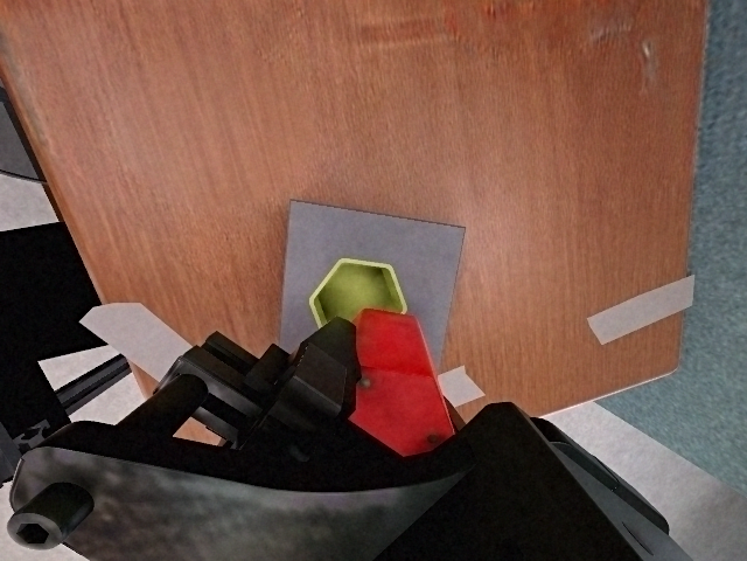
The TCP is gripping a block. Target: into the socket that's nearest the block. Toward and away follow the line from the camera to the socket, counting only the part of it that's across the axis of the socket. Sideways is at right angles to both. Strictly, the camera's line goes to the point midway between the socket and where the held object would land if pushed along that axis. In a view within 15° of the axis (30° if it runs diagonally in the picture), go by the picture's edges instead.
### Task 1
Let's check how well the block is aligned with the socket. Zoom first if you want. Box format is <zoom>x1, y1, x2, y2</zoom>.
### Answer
<zoom>200, 210, 490, 500</zoom>
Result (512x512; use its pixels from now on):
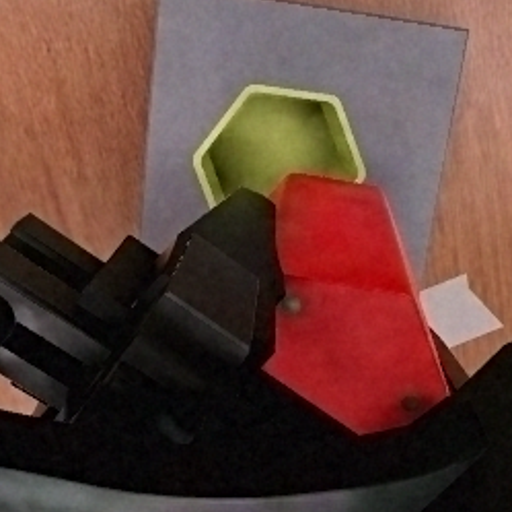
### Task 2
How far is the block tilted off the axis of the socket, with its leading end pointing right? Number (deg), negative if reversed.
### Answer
14.1
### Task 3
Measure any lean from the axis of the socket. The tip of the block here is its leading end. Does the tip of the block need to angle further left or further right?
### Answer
Further left
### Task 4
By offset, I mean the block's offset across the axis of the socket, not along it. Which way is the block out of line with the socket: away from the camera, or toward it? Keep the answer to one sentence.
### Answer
It is out of line away from the camera.
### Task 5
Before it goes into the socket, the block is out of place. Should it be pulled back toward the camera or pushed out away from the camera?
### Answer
Pulled back
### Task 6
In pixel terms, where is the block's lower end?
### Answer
[319, 249]
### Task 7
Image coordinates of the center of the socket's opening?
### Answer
[280, 168]
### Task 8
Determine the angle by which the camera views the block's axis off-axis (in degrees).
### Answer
32.6
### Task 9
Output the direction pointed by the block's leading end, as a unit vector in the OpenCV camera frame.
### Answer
[0.04, -0.28, 0.96]
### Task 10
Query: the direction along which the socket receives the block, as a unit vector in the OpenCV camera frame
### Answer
[-0.18, -0.18, 0.97]
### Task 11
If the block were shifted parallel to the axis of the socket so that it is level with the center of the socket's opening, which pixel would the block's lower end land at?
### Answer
[307, 222]
